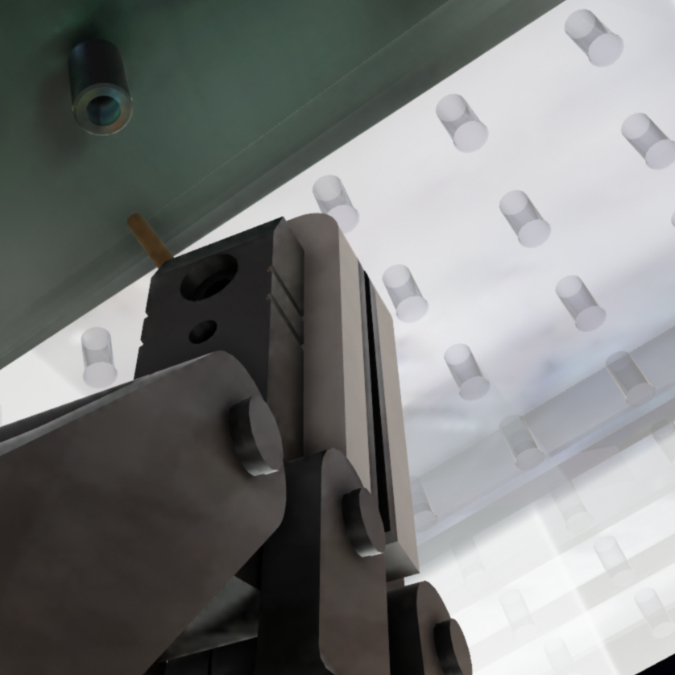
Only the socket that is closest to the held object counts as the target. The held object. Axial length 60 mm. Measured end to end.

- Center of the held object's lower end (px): [135, 221]
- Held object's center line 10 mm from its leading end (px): [157, 251]
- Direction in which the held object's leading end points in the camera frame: [-0.36, -0.35, 0.86]
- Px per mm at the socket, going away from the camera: 6.6
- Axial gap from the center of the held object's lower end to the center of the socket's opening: 5 mm
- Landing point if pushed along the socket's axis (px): [131, 202]

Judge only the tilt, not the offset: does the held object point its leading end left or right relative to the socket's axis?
Left

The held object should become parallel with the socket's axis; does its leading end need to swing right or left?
Right

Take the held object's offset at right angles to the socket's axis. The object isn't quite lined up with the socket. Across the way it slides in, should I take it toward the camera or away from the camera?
toward

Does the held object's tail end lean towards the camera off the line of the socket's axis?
Yes

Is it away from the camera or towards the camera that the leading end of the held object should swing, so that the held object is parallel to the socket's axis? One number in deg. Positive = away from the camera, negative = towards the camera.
-8

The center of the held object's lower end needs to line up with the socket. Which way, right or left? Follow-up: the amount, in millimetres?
2 mm left
